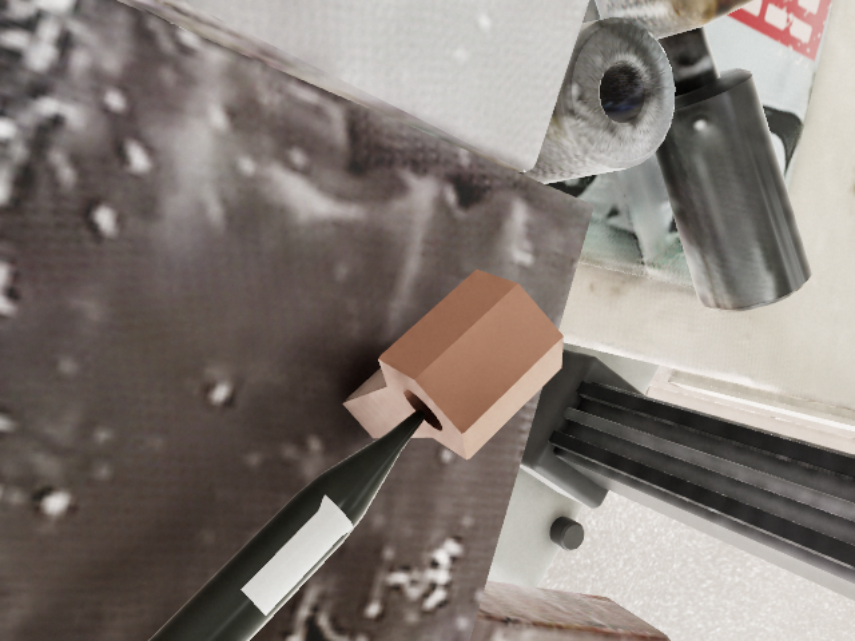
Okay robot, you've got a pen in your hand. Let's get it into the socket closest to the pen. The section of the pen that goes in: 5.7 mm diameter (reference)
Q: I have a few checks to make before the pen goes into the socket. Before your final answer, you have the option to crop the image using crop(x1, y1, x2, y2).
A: crop(240, 340, 460, 560)
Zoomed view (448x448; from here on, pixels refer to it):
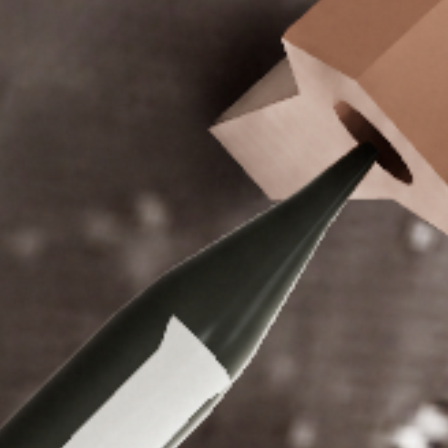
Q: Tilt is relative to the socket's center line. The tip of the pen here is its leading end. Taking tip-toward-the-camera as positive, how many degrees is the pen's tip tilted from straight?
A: -4.8 degrees
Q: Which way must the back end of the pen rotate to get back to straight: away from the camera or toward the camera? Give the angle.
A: Away from the camera, 4.8°
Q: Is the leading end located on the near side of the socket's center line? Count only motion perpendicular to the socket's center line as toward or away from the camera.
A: yes
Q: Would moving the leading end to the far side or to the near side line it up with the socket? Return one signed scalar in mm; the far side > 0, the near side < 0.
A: 2.0
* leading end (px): (371, 148)
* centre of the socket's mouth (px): (372, 141)
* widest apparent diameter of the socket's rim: 117 px
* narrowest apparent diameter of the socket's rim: 25 px
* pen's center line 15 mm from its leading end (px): (216, 306)
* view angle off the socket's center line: 77.7°
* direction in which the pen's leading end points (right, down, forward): [0.67, -0.64, 0.37]
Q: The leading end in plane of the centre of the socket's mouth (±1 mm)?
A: yes
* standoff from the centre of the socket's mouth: 0.8 mm
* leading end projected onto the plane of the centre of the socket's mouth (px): (379, 140)
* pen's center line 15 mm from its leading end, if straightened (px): (209, 301)
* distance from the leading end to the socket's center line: 2.0 mm
